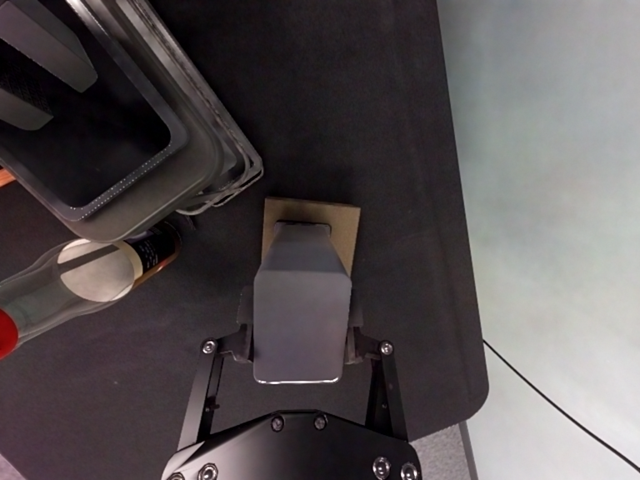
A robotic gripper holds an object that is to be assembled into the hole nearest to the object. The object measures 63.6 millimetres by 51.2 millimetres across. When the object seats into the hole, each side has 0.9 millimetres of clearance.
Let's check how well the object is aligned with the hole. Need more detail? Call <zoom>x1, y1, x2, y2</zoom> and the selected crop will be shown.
<zoom>190, 180, 410, 400</zoom>
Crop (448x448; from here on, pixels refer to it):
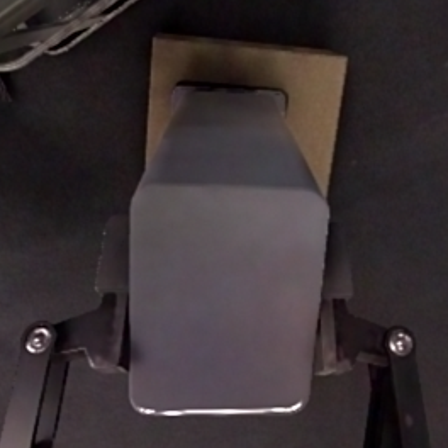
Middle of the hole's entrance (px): (226, 152)
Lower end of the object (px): (226, 155)
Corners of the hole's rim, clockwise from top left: (174, 79), (290, 89), (273, 218), (165, 213)
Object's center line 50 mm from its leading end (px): (226, 195)
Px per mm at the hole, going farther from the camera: 2.0

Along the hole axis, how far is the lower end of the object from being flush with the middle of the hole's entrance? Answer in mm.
Unclear at this size: about 0 to 18 mm. A closer look would settle it.
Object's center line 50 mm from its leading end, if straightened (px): (234, 198)

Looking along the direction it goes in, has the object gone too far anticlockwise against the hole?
Yes

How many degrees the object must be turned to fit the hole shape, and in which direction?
3° clockwise

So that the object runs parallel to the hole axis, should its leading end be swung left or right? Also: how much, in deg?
Left, 3°

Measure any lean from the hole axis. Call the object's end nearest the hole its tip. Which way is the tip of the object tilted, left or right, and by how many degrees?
Right, 3 degrees

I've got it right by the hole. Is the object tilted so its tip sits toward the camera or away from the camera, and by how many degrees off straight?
Tip away from the camera, 2°

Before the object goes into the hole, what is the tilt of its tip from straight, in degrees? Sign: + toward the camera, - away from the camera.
-2°
